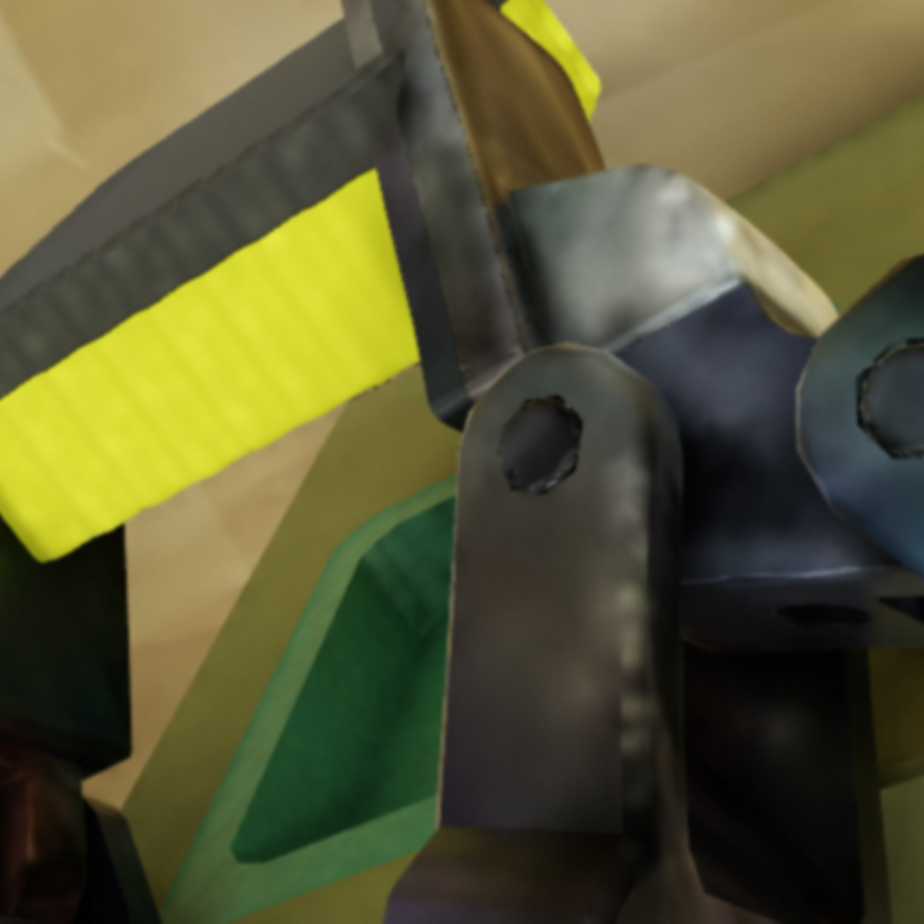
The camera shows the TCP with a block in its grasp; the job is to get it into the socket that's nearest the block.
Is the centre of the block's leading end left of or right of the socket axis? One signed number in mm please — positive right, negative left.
0.5
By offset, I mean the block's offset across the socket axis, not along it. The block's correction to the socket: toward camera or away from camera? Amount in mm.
Away from camera, 2.7 mm.
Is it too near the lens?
Yes
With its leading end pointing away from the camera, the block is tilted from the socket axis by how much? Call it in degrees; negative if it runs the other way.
1.2
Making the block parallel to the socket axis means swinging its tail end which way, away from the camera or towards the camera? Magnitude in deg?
away, 1.2°
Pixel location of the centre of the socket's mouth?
(526, 582)
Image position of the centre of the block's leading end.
(338, 310)
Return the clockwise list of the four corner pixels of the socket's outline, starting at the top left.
(369, 537), (786, 332), (783, 657), (213, 883)
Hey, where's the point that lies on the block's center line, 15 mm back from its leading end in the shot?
(238, 173)
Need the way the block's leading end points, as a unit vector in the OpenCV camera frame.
[0.58, 0.81, 0.09]
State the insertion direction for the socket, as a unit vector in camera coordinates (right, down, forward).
[0.58, 0.81, 0.07]
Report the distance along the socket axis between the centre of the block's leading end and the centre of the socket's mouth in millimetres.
31.1 mm
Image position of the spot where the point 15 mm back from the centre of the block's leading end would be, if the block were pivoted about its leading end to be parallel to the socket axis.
(239, 171)
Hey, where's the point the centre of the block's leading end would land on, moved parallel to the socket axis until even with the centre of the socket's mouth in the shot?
(537, 589)
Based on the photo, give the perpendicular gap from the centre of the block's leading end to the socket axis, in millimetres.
2.7 mm
